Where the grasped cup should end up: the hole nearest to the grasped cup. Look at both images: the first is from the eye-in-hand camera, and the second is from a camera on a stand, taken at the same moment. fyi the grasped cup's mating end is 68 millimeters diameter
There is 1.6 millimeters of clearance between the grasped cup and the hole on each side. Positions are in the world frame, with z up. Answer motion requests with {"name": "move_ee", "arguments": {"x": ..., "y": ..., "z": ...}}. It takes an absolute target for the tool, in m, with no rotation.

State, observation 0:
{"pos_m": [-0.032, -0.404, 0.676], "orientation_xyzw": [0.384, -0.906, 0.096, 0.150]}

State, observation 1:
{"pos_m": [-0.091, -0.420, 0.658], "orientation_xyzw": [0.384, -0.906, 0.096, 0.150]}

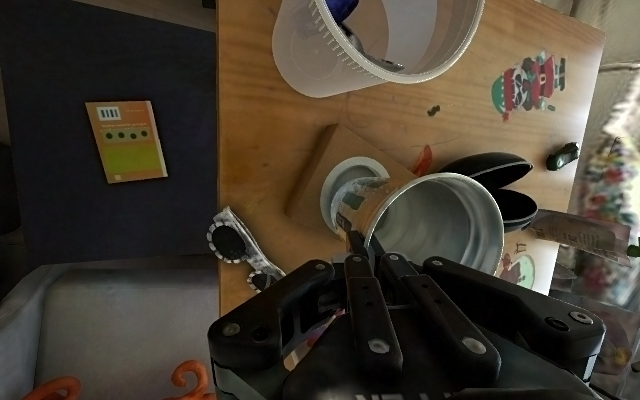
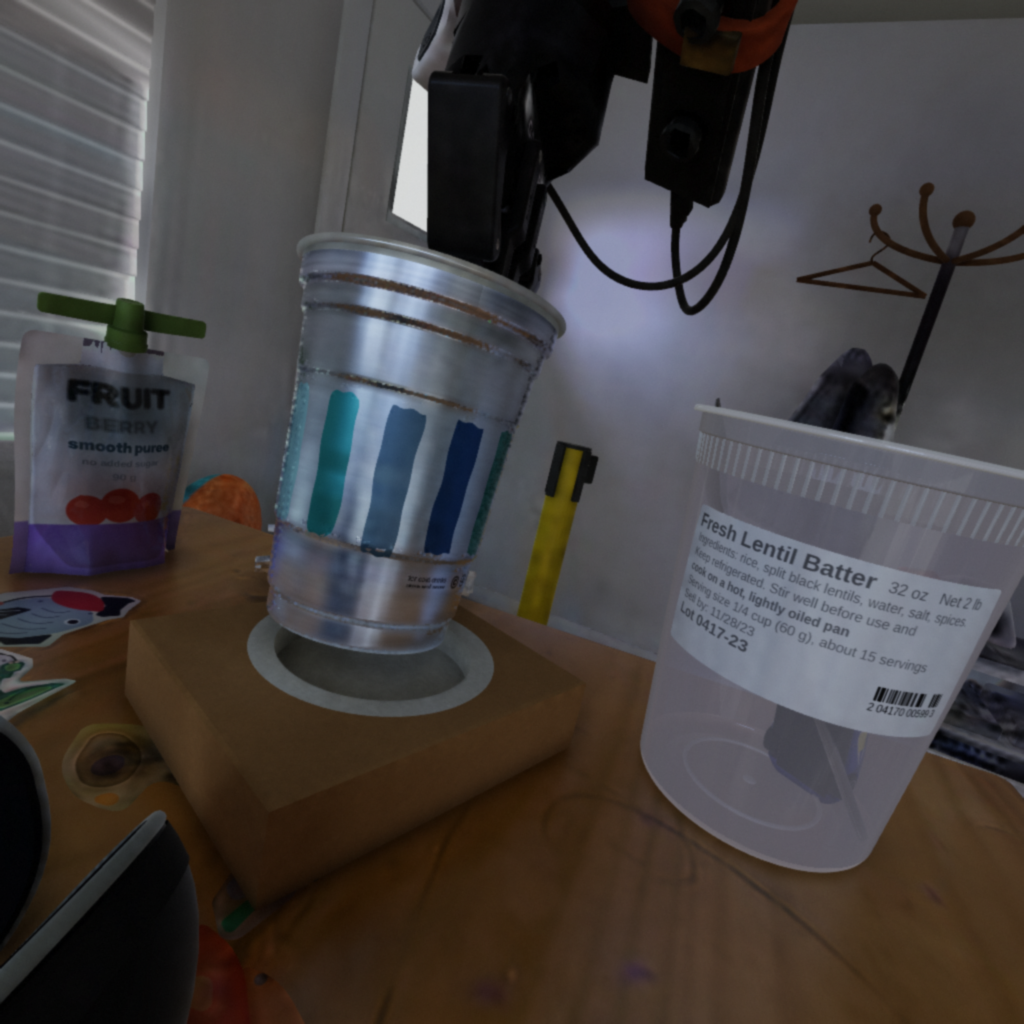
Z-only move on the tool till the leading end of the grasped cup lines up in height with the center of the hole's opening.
{"name": "move_ee", "arguments": {"x": -0.091, "y": -0.420, "z": 0.651}}
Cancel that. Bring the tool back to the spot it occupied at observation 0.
{"name": "move_ee", "arguments": {"x": -0.032, "y": -0.404, "z": 0.676}}
